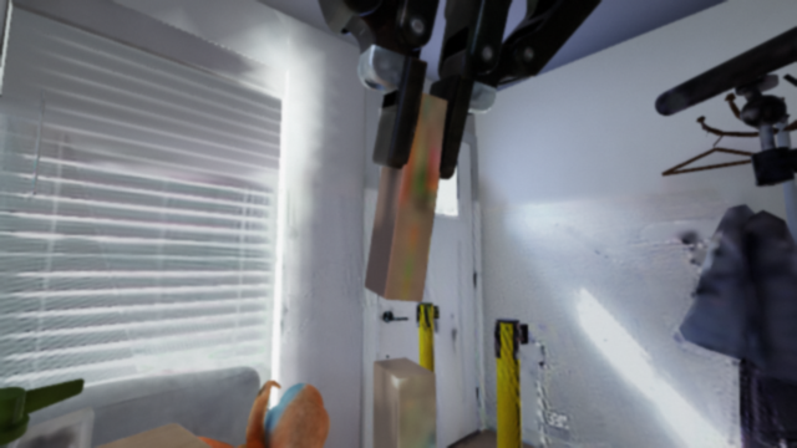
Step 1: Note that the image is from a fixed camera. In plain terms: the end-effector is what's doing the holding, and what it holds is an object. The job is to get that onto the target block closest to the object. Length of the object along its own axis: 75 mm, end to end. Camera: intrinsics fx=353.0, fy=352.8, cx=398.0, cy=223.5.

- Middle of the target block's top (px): [402, 366]
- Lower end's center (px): [391, 294]
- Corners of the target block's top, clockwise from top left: [372, 360], [406, 356], [436, 373], [398, 378]
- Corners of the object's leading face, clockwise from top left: [363, 287], [396, 290], [422, 302], [384, 299]
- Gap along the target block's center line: 0.0272 m
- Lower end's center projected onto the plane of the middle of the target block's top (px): [391, 367]
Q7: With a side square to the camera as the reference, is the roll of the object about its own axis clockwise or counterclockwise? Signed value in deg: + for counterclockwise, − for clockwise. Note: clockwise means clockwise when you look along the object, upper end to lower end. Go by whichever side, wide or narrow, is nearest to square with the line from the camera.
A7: 23
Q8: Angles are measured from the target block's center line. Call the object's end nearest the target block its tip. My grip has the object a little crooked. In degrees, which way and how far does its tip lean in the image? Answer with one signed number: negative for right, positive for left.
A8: 9°
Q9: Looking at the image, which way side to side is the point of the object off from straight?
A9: Left
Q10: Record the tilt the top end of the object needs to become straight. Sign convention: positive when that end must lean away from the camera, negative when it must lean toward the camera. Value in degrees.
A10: 4°
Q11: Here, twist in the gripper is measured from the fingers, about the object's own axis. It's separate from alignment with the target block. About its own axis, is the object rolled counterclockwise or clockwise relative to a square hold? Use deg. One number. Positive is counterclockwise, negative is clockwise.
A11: -1
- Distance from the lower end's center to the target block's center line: 0.0043 m
